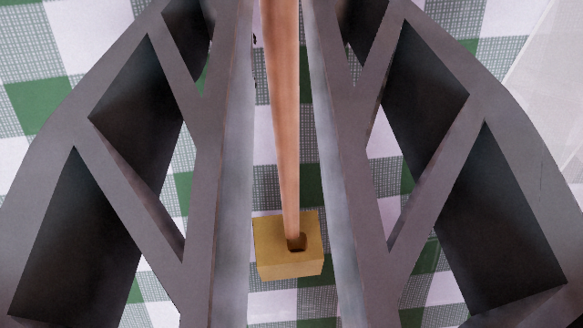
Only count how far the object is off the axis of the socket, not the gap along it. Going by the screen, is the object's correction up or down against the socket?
The correction is down on the screen.

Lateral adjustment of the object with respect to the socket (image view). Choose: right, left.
Right
